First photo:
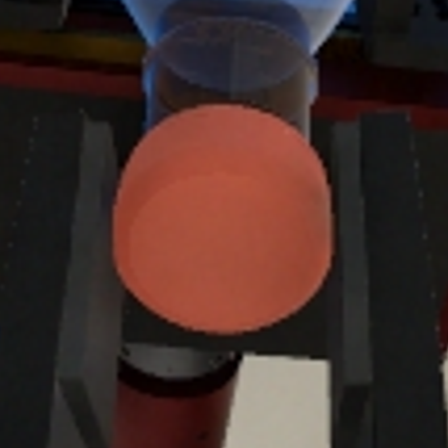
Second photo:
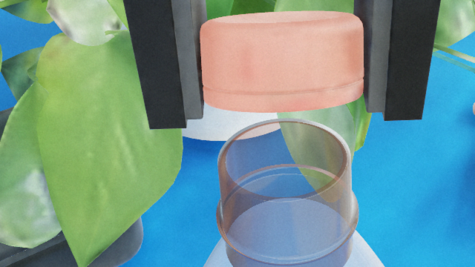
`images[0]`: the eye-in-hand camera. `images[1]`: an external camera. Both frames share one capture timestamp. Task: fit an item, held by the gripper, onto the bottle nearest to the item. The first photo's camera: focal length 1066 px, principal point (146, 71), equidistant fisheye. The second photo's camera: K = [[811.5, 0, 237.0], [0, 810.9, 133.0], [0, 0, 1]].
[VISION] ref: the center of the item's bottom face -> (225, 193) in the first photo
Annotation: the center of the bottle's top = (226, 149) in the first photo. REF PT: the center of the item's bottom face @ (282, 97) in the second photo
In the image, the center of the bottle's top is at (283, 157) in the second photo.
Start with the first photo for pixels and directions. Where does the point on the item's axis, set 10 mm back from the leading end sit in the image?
(222, 232)

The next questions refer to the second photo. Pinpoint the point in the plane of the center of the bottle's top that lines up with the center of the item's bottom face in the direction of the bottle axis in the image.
(285, 143)

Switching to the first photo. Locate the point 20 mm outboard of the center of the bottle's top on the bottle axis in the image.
(220, 263)

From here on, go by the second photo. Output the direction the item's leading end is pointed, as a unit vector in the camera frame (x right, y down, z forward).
[0.05, 0.97, 0.22]

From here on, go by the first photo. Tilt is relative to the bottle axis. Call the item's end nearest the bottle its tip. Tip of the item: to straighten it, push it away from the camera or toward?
Toward

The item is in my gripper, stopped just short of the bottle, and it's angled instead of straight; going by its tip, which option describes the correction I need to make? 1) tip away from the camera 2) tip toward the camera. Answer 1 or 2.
2

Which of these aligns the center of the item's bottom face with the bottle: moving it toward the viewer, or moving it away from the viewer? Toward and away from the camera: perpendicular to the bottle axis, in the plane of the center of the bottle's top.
Away

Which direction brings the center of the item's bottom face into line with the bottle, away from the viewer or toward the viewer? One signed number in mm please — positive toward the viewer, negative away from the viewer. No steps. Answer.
-4

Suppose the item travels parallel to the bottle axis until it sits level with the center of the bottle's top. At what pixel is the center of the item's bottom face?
(228, 133)

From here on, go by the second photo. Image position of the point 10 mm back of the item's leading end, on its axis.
(280, 43)

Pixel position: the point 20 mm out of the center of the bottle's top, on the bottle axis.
(279, 69)
